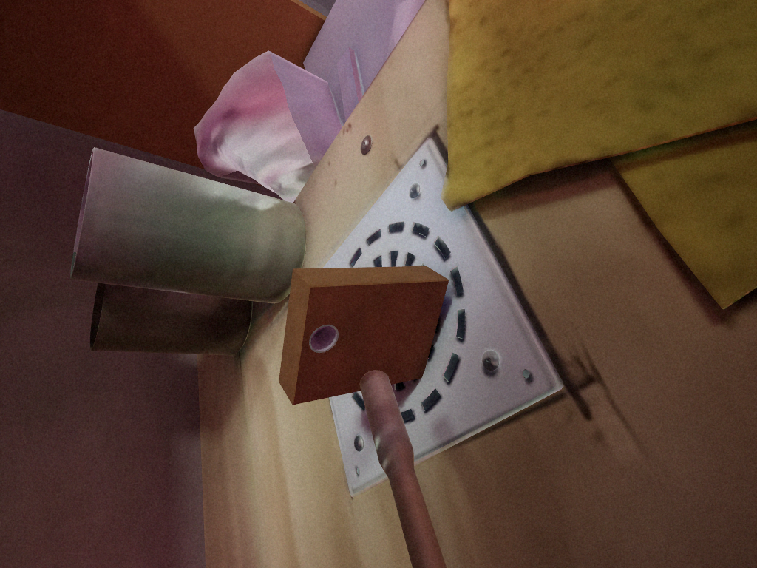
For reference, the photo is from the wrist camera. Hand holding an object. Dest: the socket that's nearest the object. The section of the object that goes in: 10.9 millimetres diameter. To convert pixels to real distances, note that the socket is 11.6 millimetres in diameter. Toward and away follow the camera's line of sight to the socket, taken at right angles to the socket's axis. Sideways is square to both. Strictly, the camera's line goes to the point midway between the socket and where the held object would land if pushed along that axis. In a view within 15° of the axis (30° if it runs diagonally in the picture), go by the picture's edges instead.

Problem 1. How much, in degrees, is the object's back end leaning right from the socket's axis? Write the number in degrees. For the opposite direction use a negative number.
-18
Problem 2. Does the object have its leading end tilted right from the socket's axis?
Yes
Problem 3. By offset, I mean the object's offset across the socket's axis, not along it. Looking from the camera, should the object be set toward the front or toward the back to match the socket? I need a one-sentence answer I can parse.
It should be set toward the front.
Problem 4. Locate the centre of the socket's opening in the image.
[324, 338]
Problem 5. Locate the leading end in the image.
[373, 380]
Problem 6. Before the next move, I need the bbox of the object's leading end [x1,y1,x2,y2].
[359, 368, 388, 391]
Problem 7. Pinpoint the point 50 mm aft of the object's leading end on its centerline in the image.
[411, 506]
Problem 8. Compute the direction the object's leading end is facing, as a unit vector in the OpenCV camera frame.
[-0.21, -0.50, 0.84]
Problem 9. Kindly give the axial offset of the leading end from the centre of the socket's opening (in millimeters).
29 mm
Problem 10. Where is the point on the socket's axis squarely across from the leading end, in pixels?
[357, 378]
